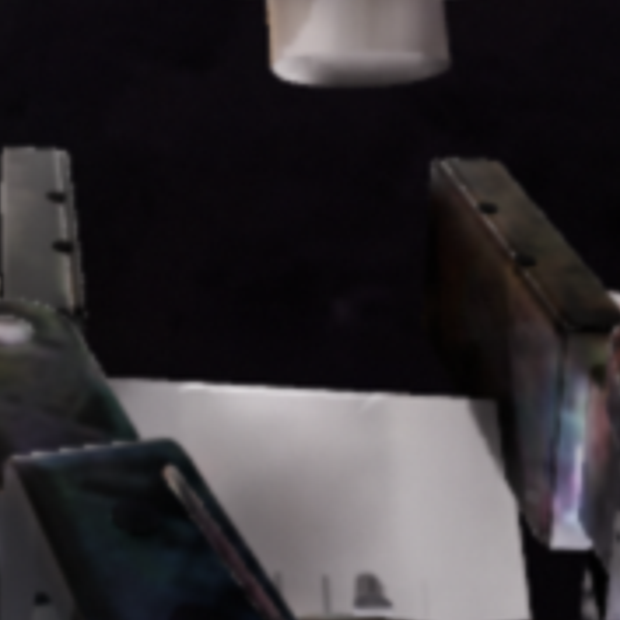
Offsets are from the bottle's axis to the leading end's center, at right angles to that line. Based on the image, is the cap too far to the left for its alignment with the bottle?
Yes

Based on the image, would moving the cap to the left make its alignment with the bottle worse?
Yes

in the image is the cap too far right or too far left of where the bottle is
too far left

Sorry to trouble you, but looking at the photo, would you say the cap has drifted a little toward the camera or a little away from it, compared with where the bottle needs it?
away

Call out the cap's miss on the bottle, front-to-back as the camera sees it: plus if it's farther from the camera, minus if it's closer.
+7.9 mm

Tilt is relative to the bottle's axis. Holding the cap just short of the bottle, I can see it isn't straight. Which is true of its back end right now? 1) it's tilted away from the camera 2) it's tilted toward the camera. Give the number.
2

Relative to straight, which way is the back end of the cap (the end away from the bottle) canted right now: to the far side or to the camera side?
Camera side
